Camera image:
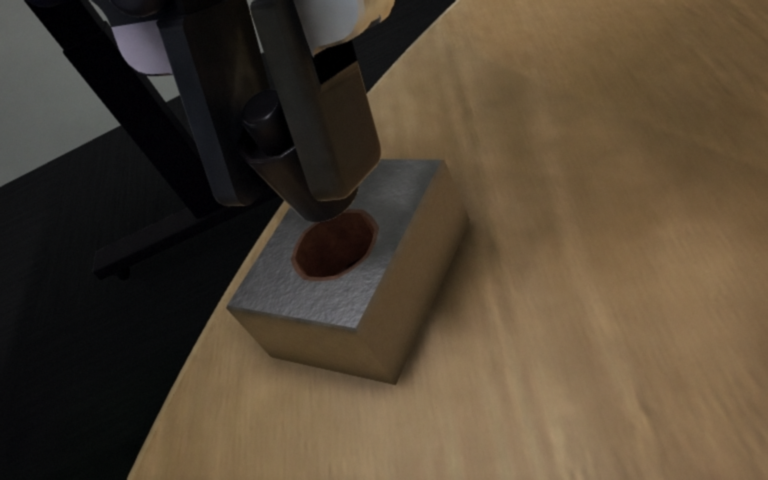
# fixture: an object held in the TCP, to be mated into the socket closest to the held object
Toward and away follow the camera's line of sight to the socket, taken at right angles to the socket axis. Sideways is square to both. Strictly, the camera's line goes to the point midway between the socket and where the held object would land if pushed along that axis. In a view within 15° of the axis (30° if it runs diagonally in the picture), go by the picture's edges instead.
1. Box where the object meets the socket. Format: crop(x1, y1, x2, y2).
crop(190, 50, 500, 360)
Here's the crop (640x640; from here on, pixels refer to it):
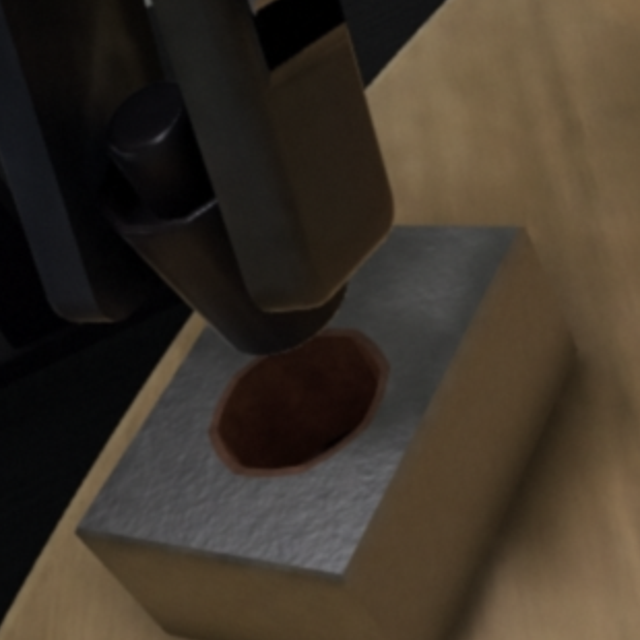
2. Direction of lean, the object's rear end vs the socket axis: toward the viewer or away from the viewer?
toward
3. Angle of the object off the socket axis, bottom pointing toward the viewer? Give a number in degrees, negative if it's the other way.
-8
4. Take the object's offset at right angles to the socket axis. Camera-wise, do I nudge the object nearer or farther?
farther
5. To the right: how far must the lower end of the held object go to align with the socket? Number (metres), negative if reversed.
-0.0048
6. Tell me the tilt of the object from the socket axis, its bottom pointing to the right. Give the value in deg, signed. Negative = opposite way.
4
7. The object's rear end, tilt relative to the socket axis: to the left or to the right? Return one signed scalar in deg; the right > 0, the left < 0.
-4
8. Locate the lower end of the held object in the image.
(283, 296)
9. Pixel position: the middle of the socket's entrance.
(297, 400)
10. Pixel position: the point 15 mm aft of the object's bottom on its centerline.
(216, 207)
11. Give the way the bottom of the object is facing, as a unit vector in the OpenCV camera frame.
[0.37, 0.53, 0.76]
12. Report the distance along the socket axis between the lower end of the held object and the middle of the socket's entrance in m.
0.0152 m
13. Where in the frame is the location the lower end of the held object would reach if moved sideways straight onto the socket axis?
(238, 309)
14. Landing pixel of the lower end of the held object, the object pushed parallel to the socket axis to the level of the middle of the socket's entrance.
(340, 388)
